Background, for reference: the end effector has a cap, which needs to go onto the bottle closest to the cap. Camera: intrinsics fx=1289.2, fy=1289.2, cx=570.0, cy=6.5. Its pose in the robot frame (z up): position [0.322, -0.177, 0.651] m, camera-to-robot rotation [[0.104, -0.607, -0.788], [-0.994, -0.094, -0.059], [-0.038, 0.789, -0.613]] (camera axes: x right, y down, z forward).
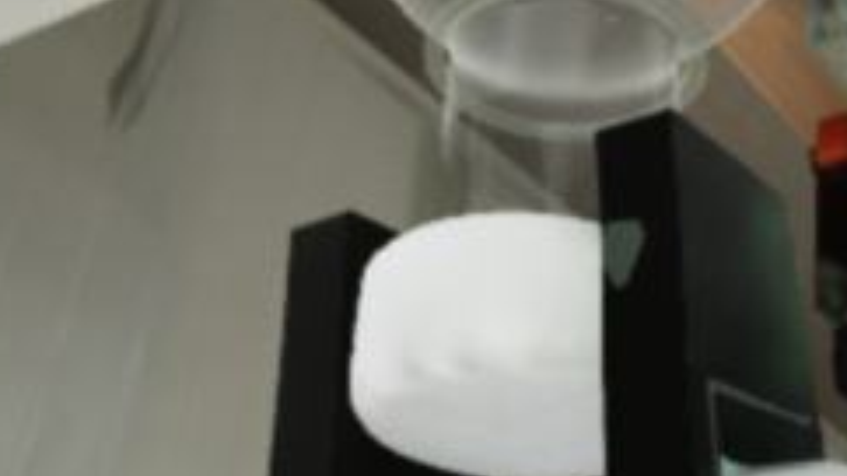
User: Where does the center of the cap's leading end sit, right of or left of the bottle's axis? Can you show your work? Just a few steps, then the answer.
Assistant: Leading end at x=531, y=294, bottle at x=561, y=154
Gap along the axis ≈ 15.1 mm
Pushed straight on, it lands at x=540, y=143
Its miss has a component of 21.8 px left
Scale that way ≈ 10.77 px/mm
Offset = 21.8 / 10.77 = 2.0 mm
Answer: left

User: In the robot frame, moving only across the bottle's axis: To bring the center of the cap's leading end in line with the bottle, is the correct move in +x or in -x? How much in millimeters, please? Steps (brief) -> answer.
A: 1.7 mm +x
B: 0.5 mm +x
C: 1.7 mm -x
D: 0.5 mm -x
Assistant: Move right ≈ 2.0 mm, along [0.06, -1.00, 0.00]
Move away from the camera ≈ 1.8 mm, along [-1.00, -0.06, 0.00]
x: 2.0 × 0.06 + 1.8 × -1.0 = -1.7 mm
Answer: C

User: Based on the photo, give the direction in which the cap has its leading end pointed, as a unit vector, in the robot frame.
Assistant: [-0.02, -0.01, -1.00]

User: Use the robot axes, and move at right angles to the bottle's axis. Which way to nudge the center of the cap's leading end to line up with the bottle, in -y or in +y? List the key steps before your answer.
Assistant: Move right ≈ 2.0 mm, along [0.06, -1.00, 0.00]
Move away from the camera ≈ 1.8 mm, along [-1.00, -0.06, 0.00]
y: 2.0 × -1.0 + 1.8 × -0.06 = -2.1 mm
Answer: -y

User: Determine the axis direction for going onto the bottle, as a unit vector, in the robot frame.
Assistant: [0.00, 0.00, -1.00]

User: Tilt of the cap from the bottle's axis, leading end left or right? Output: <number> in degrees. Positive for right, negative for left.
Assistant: 1

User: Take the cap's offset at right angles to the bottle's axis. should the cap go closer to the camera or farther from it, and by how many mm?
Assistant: farther from the camera, 1.8 mm

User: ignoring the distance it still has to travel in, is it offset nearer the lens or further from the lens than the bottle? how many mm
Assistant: nearer the lens, 1.8 mm
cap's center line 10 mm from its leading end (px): x=522, y=408
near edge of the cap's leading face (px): x=534, y=209
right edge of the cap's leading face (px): x=697, y=305
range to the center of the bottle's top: 12.1 cm
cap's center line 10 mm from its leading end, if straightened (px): x=523, y=409
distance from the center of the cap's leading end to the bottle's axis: 2.7 mm
